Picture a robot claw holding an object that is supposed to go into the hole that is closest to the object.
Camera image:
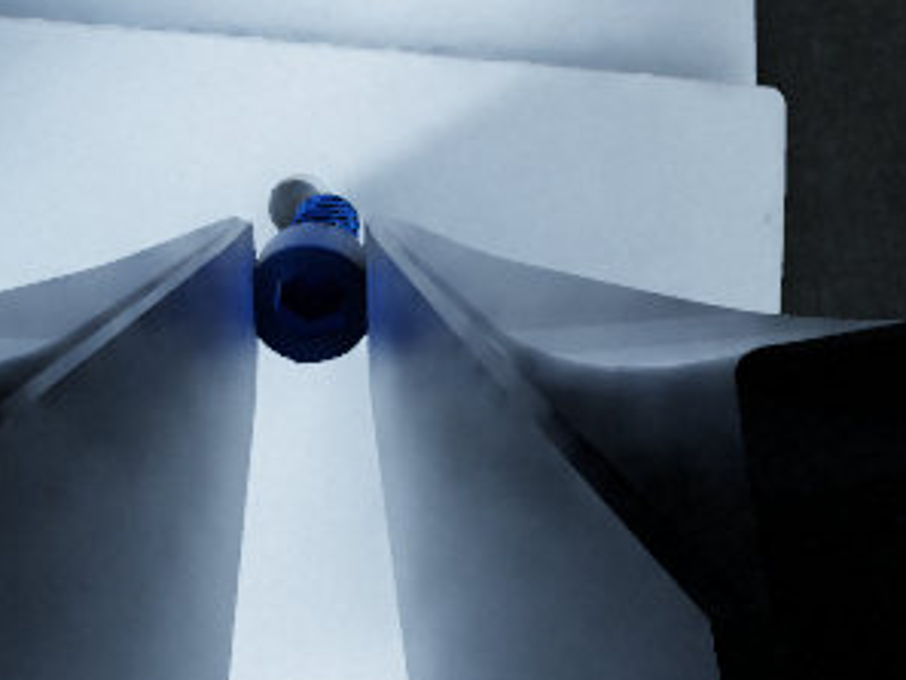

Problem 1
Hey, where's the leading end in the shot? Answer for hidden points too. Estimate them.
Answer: x=327, y=223
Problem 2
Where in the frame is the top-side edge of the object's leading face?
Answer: x=326, y=191
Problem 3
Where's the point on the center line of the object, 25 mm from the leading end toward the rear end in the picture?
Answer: x=311, y=294
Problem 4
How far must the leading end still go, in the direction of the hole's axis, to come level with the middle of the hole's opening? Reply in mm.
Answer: Unclear from nearly end-on: probably 4 to 18 mm. A side view would help.
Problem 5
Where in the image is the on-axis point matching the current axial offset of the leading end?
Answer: x=308, y=204
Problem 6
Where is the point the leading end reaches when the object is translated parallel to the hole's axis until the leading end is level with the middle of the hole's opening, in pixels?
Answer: x=319, y=224
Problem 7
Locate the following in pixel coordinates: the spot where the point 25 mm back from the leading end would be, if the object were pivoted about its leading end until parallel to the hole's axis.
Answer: x=352, y=220
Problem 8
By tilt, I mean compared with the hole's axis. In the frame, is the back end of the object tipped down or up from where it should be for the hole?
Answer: down
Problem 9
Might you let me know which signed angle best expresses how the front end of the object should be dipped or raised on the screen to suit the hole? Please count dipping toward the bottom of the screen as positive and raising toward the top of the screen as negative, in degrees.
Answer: +17.6°
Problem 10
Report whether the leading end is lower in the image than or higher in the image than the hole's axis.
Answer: Lower
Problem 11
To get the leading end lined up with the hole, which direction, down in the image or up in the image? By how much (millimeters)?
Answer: Up, 2 mm
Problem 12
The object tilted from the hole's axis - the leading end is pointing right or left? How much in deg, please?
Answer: Right, 9.2 degrees
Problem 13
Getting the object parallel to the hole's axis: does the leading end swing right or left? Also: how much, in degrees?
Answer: Left, 9.2 degrees
